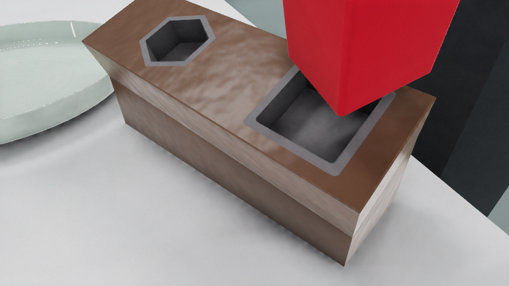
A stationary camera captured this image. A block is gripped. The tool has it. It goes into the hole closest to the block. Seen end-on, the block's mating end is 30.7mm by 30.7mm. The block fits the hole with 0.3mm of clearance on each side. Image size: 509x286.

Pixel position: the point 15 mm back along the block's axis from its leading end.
[359, 21]
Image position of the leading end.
[354, 62]
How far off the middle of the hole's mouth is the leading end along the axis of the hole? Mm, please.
13.8 mm
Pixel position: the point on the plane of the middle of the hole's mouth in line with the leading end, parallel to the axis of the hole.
[351, 92]
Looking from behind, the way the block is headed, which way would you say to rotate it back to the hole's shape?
Counterclockwise.
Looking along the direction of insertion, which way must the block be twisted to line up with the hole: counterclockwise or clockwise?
counterclockwise
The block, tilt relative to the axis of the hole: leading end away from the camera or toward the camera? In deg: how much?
0°
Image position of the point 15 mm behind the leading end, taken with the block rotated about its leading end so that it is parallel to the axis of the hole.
[359, 21]
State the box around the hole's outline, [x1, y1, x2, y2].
[254, 63, 384, 164]
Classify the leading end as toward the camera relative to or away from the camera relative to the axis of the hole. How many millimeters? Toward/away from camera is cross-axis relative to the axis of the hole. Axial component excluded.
Away, 7.2 mm
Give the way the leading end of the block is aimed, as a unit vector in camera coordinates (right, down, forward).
[0.18, 0.52, 0.83]
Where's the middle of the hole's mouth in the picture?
[317, 108]
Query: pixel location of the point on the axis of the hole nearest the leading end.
[317, 80]
